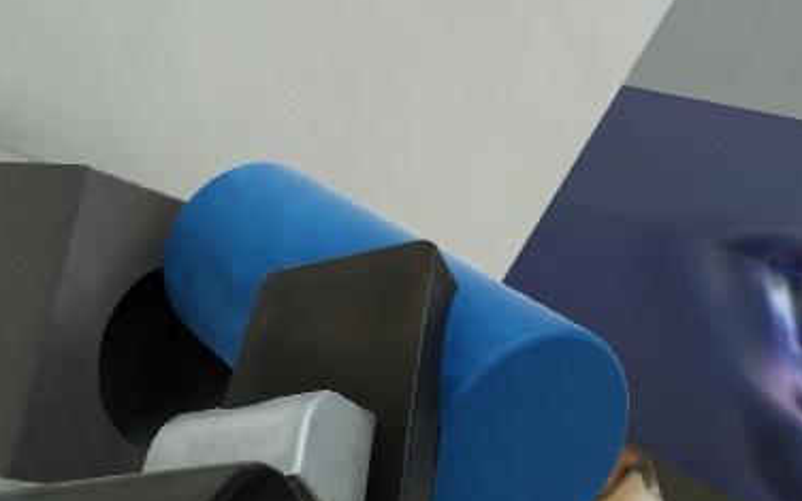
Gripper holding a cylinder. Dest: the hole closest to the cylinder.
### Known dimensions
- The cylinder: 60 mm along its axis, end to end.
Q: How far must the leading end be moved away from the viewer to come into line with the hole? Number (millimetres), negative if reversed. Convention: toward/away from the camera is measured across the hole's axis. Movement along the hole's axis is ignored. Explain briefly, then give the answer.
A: Leading end at (249, 252), hole at (180, 358)
Gap along the axis ≈ 9.6 mm
Pushed straight in, it lands at (208, 247)
Its miss has a component of 7.0 px away from the viewer
Scale that way ≈ 4.95 px/mm
Offset = 7.0 / 4.95 = 1.4 mm
=> -1.4

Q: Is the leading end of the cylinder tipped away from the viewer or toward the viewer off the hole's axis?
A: Away
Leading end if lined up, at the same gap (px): (221, 368)
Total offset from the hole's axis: 17.6 mm
